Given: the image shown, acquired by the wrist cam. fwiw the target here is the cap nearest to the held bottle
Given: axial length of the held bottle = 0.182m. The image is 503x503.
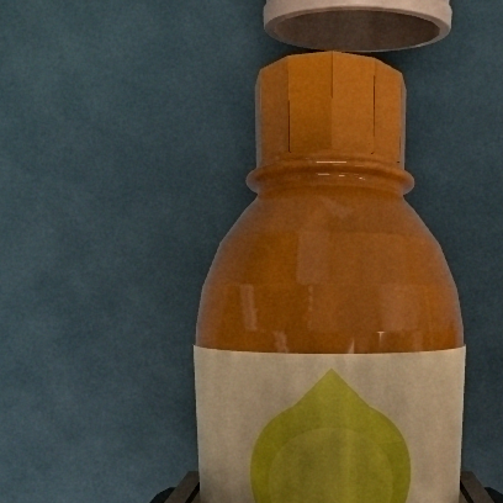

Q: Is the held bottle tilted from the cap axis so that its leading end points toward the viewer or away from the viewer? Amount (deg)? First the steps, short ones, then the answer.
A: If it were straight, the held bottle would be seen about 83° from end-on
It's seen about 69° from end-on
Its tail end leans 83 - 69 = 14° toward the viewer, so its leading end points away from the viewer
Answer: away, 14 degrees
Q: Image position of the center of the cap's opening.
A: (356, 33)
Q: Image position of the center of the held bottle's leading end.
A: (330, 88)
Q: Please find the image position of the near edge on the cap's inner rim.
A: (359, 9)
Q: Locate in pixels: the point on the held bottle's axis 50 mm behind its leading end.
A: (331, 304)
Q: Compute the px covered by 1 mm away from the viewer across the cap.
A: 1.1
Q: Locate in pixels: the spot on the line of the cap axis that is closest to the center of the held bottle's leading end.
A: (356, 87)
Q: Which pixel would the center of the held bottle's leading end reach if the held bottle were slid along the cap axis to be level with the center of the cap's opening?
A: (330, 34)
